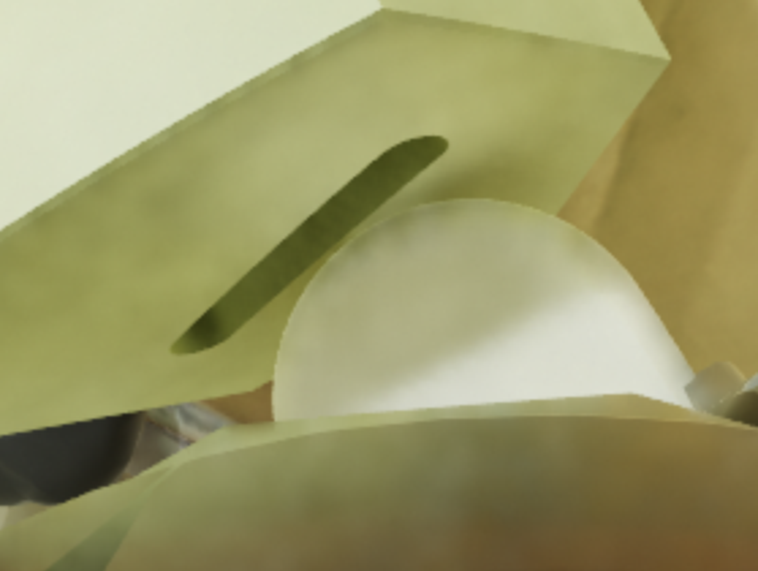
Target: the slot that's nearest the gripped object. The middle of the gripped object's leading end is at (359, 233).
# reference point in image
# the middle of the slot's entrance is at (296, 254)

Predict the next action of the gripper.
Tilt the gripped object's rear end 9° left and 13° closer to the camera, pivoting on its leading end. Turn it 29° counterclockwise, as seen from its rear end. Move the gripped object 8 mm left and 1 mm closer to the camera. Then push it straight in.

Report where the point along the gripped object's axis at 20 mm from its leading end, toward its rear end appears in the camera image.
(447, 367)

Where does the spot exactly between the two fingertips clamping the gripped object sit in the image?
(575, 539)

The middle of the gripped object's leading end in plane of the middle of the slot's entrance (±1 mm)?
yes

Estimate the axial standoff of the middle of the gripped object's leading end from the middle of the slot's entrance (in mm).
0 mm

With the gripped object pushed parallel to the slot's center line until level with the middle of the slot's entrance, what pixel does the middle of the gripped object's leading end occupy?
(358, 230)
